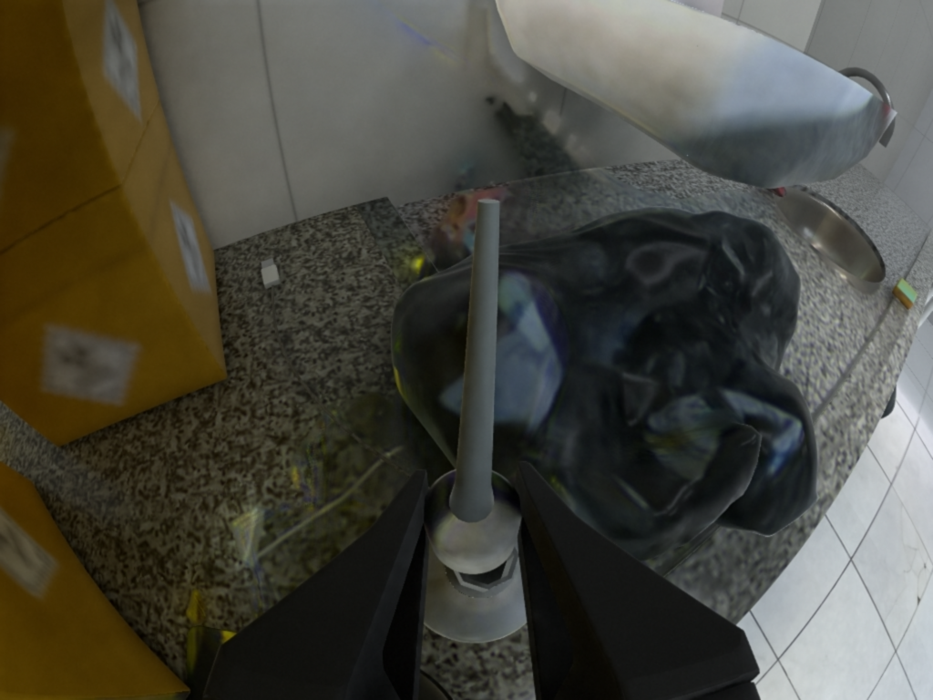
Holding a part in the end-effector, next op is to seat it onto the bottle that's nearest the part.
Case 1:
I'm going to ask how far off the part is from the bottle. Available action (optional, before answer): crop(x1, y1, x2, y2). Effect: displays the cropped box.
crop(340, 410, 600, 670)
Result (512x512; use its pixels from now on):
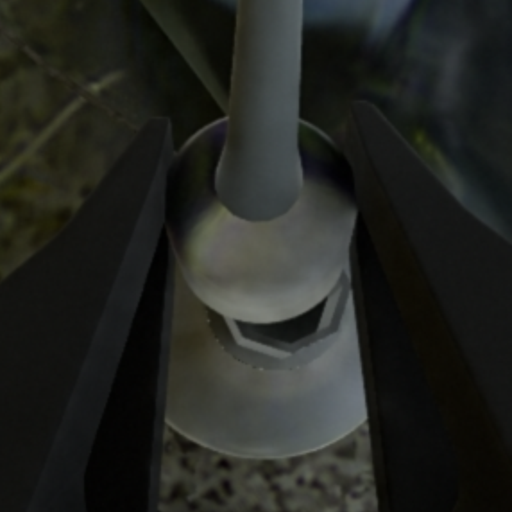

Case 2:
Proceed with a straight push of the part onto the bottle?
Not yet. Tilt the part's back end 5 degrees right and 7 degrees down in the image, pivoting on its lower end. Move the part 4.4 mm right and 6.3 mm down in the image. Then guide it straight on.
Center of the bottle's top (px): [287, 290]
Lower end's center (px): [261, 241]
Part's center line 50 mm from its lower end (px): [254, 72]
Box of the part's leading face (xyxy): [176, 165, 347, 323]
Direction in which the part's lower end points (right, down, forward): [0.03, 0.69, 0.73]
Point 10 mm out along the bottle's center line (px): [294, 280]
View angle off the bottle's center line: 10 degrees

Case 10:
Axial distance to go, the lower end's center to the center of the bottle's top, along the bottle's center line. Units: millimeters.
Unclear when looking along the axis: probably 0 to 14 mm. A look from the side would help.
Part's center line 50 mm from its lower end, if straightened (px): [306, 130]
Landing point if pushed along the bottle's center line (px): [258, 250]
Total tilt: 9 degrees
